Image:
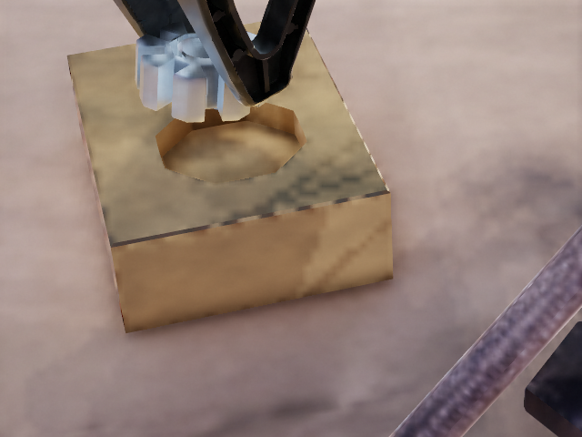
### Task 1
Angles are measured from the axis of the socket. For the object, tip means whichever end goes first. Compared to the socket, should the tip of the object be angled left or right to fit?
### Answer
Right.
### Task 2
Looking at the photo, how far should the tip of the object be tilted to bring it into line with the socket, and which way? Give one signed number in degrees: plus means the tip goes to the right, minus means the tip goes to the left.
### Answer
8.8°
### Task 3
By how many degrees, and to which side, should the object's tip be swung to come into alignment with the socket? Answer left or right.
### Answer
8.8 degrees, right
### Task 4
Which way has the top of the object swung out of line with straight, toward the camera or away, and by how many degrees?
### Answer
Away from the camera, 4.2°
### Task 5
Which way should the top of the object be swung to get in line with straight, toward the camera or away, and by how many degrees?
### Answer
Toward the camera, 4.2°
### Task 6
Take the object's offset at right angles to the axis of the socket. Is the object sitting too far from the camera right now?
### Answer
Yes
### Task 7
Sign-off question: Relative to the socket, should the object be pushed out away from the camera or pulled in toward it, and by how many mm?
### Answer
In toward the camera, 5.8 mm
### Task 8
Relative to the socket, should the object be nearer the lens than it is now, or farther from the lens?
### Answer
Nearer
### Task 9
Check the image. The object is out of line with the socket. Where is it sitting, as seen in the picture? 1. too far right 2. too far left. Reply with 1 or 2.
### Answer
2
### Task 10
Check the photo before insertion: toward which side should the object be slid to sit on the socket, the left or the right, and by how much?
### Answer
The right, 5.8 mm
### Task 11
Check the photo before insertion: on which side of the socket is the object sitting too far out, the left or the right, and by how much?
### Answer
The left, 5.8 mm
